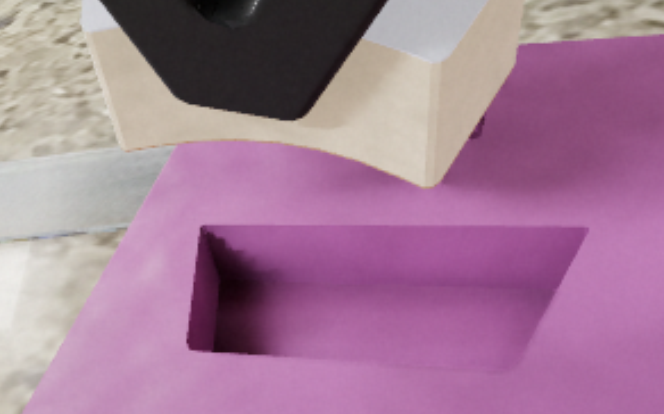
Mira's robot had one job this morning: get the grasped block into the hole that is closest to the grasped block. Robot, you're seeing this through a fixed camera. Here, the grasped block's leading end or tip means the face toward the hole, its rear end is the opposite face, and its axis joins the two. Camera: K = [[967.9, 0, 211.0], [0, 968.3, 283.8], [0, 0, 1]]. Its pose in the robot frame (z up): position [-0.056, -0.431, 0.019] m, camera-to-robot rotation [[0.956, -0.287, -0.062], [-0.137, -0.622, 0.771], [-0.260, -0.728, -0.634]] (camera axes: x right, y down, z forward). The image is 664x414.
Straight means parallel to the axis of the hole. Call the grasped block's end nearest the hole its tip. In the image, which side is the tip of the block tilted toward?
Left
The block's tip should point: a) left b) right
b
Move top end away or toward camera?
away
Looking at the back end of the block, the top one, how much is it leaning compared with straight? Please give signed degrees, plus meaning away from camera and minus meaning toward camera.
-13.9°
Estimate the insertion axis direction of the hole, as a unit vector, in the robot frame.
[0.00, 0.00, -1.00]
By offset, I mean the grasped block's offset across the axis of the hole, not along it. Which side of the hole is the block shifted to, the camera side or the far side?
The far side, 9 mm.
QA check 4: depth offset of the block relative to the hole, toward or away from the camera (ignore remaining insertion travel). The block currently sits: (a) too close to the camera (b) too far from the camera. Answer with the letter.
b
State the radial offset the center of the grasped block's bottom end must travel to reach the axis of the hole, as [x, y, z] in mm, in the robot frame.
[2.1, -9.5, 0.0]
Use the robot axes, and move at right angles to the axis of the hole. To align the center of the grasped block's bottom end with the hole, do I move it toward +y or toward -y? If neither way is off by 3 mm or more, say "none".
-y
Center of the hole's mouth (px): [359, 288]
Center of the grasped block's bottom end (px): [291, 103]
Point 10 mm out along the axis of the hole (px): [346, 226]
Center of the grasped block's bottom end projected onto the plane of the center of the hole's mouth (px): [326, 247]
